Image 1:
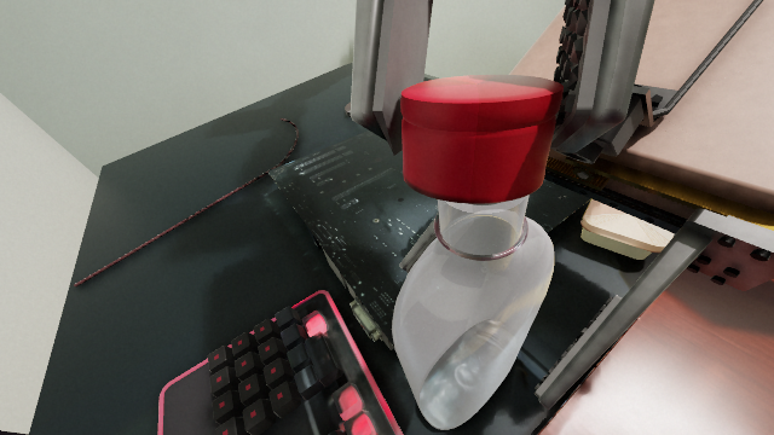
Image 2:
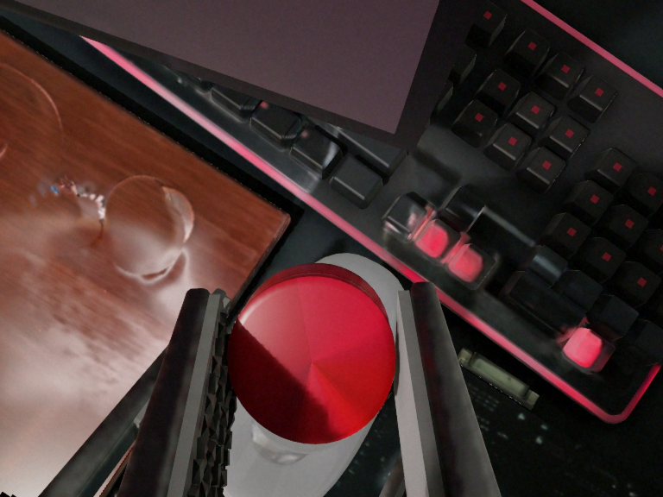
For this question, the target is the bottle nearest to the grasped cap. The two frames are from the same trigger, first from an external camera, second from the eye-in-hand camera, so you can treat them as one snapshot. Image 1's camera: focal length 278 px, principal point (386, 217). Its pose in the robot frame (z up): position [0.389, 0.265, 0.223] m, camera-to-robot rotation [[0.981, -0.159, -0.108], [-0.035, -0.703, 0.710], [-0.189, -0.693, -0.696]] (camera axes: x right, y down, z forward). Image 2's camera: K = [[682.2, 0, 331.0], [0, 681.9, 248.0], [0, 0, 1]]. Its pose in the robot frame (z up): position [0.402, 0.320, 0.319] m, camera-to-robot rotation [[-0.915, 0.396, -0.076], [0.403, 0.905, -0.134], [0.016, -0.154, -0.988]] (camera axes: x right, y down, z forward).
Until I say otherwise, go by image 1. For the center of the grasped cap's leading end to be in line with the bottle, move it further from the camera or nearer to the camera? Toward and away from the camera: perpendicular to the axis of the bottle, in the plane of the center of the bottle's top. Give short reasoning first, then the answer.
Leading end at (468, 170), bottle at (481, 182)
Gap along the axis ≈ 12.2 mm
Pushed straight on, it lands at (467, 208)
Its miss has a component of 26.7 px nearer to the camera
Scale that way ≈ 2.47 px/mm
Offset = 26.7 / 2.47 = 10.8 mm
Final answer: further
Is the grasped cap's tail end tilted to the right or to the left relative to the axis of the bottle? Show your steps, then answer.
Leading end at (468, 170)
10 mm back along its center line: (472, 125)
If it were straight, that would be at (469, 130)
The difference has a component of 2.8 px to the right
At about 5.08 px/mm, that's 2.8 / 5.08 = 0.6 mm
Its tail end leans asin(0.6 / 10) = 3° that way, so its leading end points to the left
Final answer: right
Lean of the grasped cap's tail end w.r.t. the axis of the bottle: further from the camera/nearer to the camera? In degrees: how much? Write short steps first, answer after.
Leading end at (468, 170)
10 mm back along its center line: (472, 125)
If it were straight, that would be at (469, 130)
The difference has a component of 5.7 px further from the camera
At about 2.48 px/mm, that's 5.7 / 2.48 = 2.3 mm
Its tail end leans asin(2.3 / 10) = 13° that way, so its leading end points nearer to the camera
Final answer: further, 13 deg
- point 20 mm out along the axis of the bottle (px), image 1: (485, 114)
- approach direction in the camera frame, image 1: [0.19, 0.69, 0.70]
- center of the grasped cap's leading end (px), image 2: (315, 339)
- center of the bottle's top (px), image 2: (307, 393)
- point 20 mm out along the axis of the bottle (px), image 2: (305, 399)
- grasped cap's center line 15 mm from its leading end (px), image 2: (312, 357)
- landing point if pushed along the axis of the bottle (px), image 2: (315, 340)
